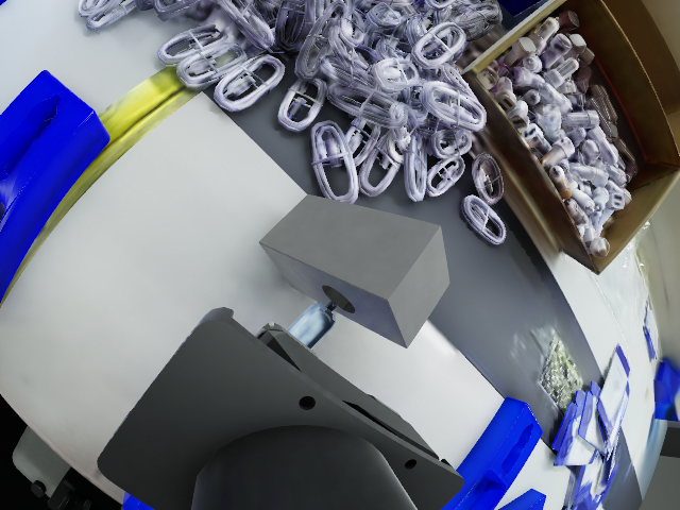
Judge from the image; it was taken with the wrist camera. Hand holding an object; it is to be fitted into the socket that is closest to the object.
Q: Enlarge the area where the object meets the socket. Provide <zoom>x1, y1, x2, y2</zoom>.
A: <zoom>270, 250, 380, 360</zoom>
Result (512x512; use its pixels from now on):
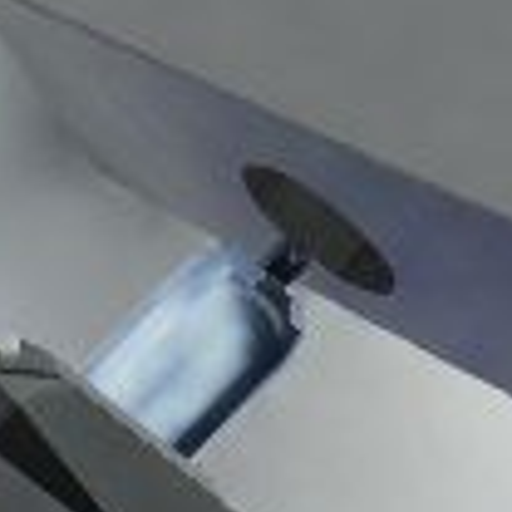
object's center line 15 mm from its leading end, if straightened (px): (228, 333)
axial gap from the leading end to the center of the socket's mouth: 2 mm
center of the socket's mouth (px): (317, 230)
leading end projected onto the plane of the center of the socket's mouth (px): (313, 232)
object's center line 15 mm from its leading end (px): (220, 329)
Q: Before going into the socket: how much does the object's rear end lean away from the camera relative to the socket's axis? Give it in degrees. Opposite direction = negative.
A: 13.3
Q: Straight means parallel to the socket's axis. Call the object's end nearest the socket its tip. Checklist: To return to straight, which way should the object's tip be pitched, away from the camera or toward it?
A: The tip should be pitched 13.3° away from the camera.
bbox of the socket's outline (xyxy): [241, 164, 395, 293]
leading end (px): (303, 243)
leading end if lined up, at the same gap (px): (308, 242)
